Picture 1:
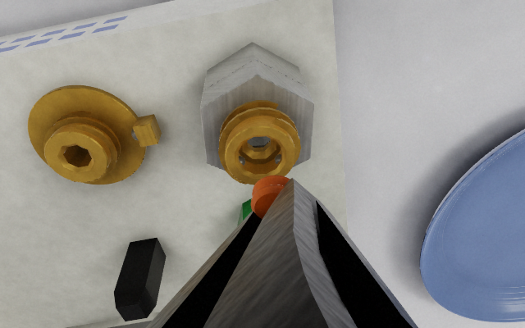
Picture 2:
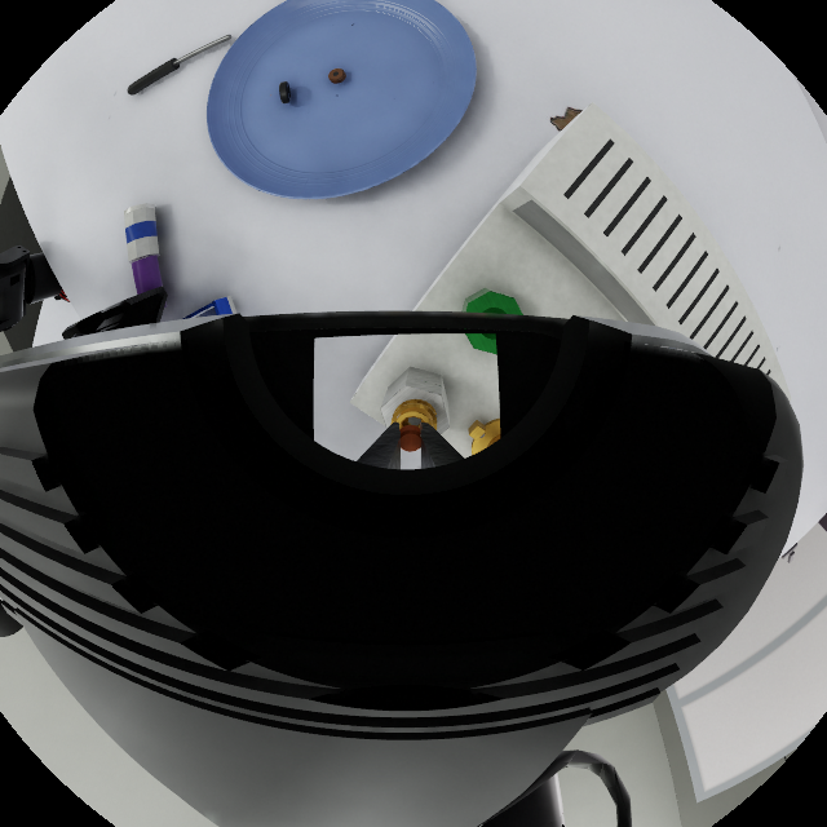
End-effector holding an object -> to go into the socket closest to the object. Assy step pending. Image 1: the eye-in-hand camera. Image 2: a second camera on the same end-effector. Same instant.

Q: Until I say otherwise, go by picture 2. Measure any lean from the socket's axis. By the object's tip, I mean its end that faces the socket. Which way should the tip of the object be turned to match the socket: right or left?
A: Right
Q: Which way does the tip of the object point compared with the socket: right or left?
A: Left
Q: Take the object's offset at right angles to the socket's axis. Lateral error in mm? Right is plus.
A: -1 mm
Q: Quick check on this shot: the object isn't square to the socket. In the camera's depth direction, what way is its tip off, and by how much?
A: Toward the camera, 4°
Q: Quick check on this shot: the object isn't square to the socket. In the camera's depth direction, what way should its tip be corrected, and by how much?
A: Away from the camera, 4°
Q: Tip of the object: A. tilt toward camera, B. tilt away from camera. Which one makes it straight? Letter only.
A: B
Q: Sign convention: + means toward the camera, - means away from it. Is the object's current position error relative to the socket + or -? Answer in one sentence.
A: The error is +.
